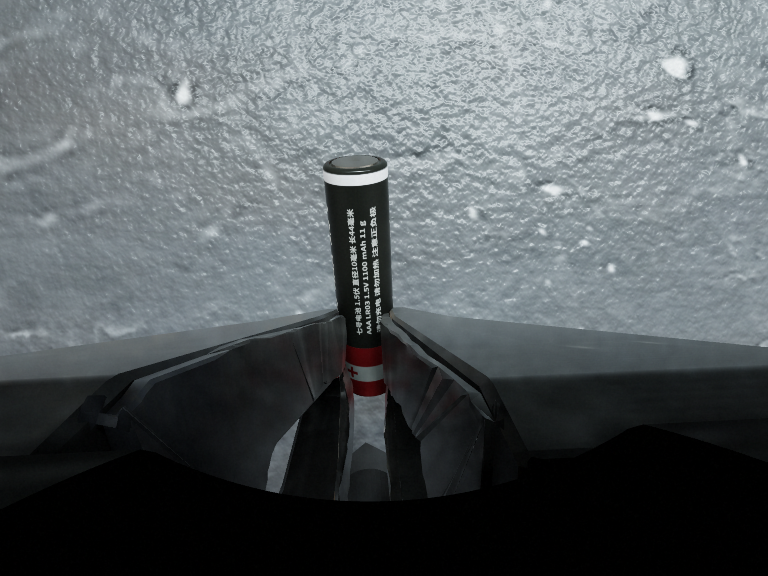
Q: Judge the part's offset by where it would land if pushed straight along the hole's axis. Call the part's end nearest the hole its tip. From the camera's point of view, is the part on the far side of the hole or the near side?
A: The near side
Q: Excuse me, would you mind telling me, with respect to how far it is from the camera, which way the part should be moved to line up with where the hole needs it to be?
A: Farther from the camera
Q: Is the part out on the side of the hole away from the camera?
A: No
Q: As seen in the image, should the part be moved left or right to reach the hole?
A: Left
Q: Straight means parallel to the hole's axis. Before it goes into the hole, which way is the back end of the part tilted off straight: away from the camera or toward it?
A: The back end is tilted 7° toward the camera.
